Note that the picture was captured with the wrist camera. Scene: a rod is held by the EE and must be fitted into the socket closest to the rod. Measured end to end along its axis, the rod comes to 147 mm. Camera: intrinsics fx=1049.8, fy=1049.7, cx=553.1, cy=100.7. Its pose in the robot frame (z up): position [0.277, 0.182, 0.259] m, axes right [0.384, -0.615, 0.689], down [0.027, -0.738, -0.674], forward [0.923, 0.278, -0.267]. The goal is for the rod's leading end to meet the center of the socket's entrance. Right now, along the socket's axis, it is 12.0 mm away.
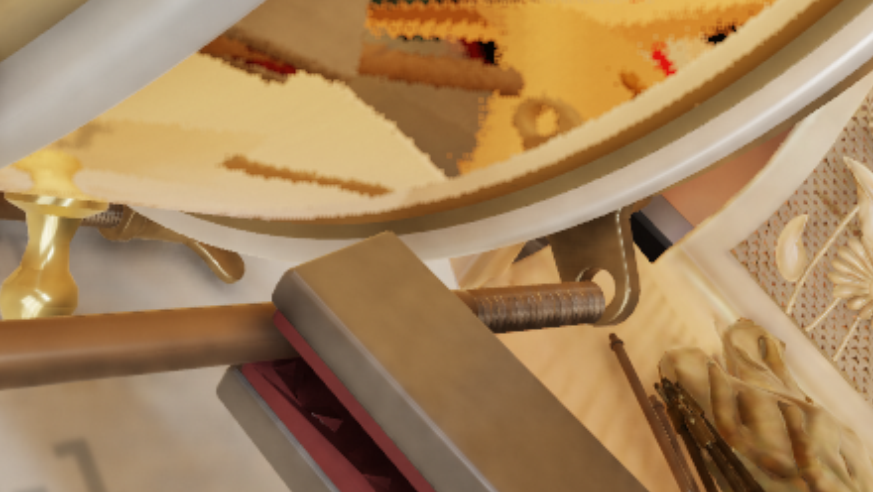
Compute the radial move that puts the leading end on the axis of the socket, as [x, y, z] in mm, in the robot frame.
[1.2, 5.5, -3.2]
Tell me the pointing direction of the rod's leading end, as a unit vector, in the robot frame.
[0.93, -0.29, 0.24]
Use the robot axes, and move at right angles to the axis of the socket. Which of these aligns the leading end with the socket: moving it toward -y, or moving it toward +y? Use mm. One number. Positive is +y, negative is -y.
5.5
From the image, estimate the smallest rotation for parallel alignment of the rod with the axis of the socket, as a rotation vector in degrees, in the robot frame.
[3, 13, 4]
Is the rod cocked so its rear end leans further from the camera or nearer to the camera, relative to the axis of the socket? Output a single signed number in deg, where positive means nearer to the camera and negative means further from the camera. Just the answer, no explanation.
-13
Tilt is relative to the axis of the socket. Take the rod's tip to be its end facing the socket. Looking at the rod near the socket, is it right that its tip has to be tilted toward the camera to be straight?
No
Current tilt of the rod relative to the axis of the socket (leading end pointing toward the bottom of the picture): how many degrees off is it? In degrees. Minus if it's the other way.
-6
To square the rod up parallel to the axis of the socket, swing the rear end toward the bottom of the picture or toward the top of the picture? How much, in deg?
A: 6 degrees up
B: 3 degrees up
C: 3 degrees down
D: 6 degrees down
A
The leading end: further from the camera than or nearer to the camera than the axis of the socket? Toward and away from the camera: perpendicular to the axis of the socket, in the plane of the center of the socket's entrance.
nearer
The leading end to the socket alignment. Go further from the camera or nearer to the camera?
further
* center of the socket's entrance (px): [595, 288]
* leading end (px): [592, 301]
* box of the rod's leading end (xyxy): [577, 280, 608, 323]
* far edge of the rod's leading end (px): [577, 300]
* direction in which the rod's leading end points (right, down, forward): [0.70, 0.08, 0.71]
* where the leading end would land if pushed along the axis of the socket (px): [628, 303]
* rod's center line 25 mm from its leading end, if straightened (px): [501, 296]
